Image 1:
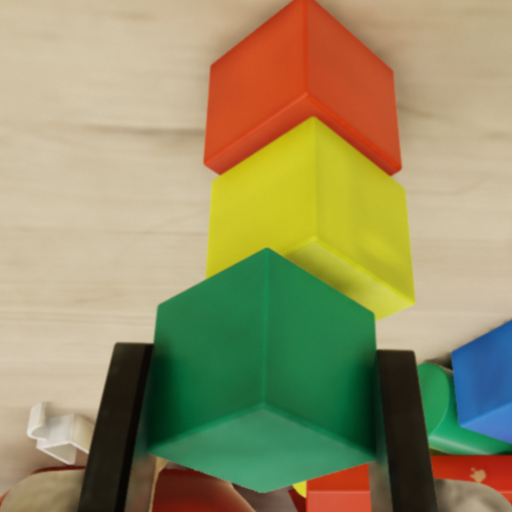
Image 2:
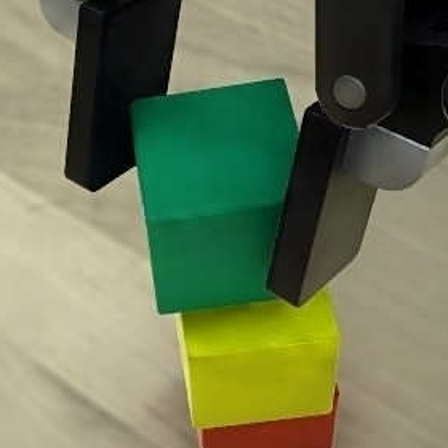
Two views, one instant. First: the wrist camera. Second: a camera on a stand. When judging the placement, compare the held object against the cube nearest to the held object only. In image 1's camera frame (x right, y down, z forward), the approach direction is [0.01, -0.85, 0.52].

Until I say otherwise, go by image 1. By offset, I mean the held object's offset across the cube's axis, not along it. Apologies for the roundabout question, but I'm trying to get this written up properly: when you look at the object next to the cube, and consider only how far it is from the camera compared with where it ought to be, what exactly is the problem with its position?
It's too close to the camera
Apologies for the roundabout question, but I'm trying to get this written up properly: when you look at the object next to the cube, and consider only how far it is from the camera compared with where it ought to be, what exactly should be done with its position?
Move it farther from the camera
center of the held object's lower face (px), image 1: (266, 307)
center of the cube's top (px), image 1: (310, 302)
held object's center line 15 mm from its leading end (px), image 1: (264, 380)
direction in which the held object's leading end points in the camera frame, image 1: [0.01, -0.86, 0.52]
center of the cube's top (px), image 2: (250, 283)
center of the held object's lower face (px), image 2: (222, 245)
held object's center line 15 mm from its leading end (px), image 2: (220, 197)
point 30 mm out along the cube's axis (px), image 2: (251, 183)
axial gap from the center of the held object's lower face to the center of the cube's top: 3.0 mm
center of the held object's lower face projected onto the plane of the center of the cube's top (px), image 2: (222, 254)
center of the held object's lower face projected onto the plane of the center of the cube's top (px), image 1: (266, 294)
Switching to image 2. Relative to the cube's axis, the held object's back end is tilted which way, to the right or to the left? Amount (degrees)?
1° left
